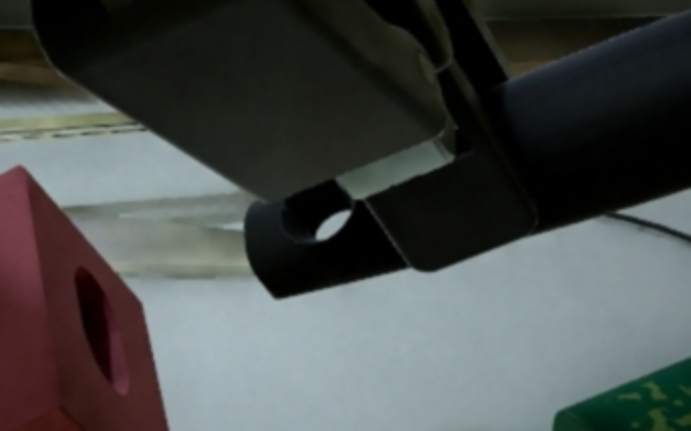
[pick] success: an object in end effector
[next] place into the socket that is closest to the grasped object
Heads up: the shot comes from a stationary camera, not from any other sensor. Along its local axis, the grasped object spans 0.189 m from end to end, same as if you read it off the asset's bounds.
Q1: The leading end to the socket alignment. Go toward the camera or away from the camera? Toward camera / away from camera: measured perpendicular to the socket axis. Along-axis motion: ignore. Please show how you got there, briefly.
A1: Leading end at [256, 252], socket at [101, 328]
Gap along the axis ≈ 27.3 mm
Pushed straight in, it lands at [116, 320]
Its miss has a component of 17.0 px away from the camera
Scale that way ≈ 1.65 px/mm
Offset = 17.0 / 1.65 = 10.3 mm
Answer: toward
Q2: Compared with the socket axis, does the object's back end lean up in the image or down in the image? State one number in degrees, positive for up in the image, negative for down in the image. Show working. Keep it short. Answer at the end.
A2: Leading end at [256, 252]
50 mm back along its center line: [535, 152]
If it were straight, that would be at [525, 120]
The difference has a component of 32.3 px down in the image
At about 6.18 px/mm, that's 32.3 / 6.18 = 5.2 mm
Its back end leans asin(5.2 / 50) = 6° that way, so its leading end points up in the image
Answer: -6
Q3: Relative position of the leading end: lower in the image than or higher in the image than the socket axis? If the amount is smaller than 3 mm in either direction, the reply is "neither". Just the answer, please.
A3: neither
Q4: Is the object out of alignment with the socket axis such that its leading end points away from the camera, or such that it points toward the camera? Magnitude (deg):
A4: away, 7 degrees
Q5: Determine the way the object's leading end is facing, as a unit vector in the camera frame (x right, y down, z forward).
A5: [-0.89, 0.33, 0.33]
